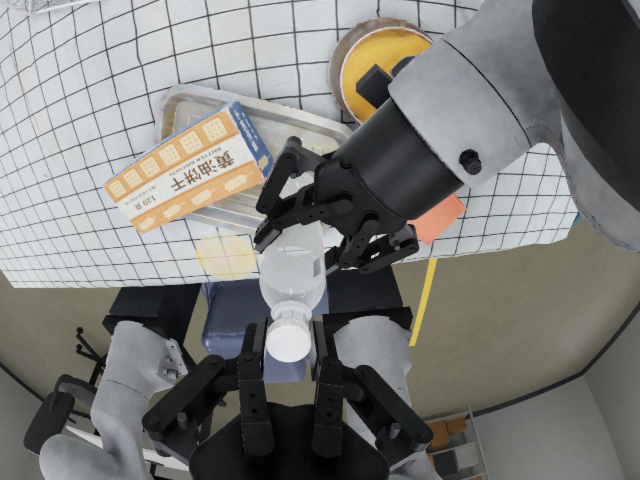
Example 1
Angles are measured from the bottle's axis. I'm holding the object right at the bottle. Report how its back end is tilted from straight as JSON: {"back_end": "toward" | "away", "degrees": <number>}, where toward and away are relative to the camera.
{"back_end": "toward", "degrees": 24}
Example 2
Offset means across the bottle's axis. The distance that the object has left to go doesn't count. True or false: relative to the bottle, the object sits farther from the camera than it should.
False
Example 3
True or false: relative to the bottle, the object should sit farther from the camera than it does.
True
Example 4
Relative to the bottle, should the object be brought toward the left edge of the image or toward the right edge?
It should be brought toward the right edge.
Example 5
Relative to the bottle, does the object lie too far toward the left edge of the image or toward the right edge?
It lies too far toward the left edge.
